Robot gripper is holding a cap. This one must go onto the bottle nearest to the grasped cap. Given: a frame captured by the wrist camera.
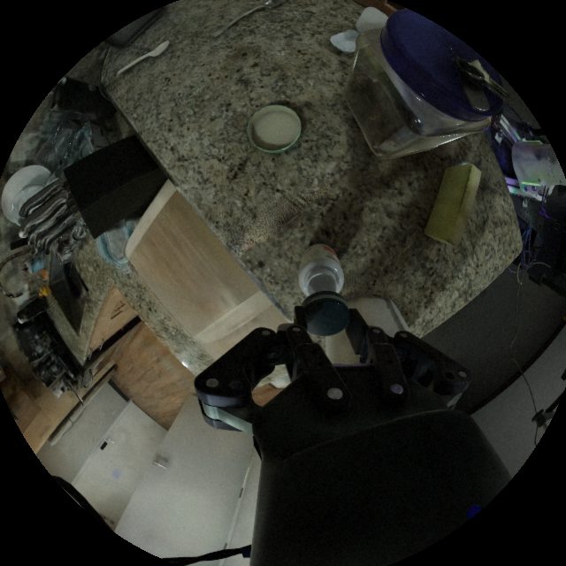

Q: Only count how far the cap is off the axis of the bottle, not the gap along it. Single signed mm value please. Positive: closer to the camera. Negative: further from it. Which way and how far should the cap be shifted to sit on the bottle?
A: 3.2

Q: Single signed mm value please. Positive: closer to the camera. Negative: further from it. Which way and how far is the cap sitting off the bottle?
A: -3.2

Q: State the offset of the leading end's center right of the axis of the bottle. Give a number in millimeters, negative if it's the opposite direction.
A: +0.4

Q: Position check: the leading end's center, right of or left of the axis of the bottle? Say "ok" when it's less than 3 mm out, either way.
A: ok

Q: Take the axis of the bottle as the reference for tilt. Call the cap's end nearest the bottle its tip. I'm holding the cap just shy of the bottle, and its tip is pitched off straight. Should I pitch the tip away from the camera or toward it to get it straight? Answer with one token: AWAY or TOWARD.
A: AWAY

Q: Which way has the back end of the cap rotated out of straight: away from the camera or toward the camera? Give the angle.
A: Away from the camera, 14°
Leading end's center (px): (324, 309)
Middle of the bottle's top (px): (322, 288)
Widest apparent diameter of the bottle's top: 32 px
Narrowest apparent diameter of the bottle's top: 29 px
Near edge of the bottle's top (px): (320, 273)
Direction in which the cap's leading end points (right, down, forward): [0.08, -0.57, 0.82]
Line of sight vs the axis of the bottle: 23°
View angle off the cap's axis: 43°
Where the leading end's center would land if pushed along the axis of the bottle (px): (322, 291)
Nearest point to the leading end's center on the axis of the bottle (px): (323, 306)
